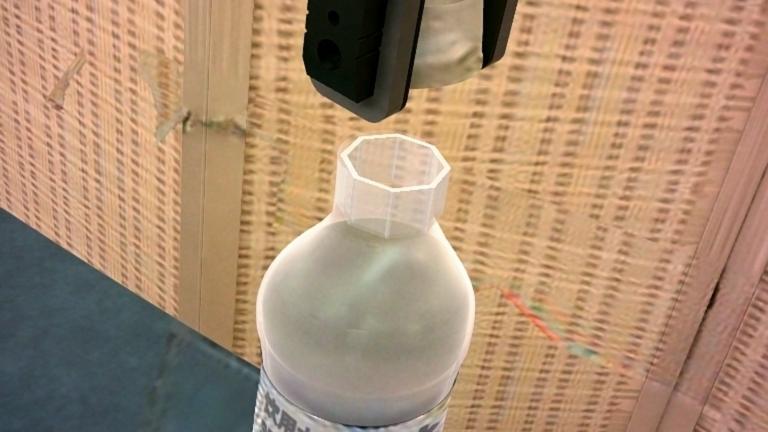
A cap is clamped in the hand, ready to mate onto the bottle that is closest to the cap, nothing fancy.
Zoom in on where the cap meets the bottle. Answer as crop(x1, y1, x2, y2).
crop(240, 0, 510, 270)
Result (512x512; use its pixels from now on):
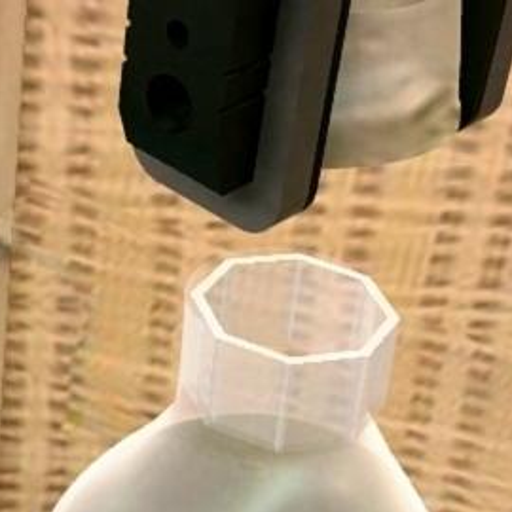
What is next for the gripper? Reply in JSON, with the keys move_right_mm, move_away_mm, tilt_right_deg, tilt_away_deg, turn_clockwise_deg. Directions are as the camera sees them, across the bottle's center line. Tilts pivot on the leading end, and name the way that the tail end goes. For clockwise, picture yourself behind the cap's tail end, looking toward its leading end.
{"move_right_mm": -0.4, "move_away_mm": -2.3, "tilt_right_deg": 7, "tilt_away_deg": -5, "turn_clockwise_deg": 0}
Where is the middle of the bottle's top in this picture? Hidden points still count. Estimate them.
[295, 305]
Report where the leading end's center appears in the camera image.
[325, 118]
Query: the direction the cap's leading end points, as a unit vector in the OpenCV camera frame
[0.00, 0.87, 0.49]
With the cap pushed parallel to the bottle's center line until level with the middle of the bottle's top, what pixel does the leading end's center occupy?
[299, 296]
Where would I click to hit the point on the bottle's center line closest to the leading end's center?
[320, 126]
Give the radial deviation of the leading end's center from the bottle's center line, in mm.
2.4
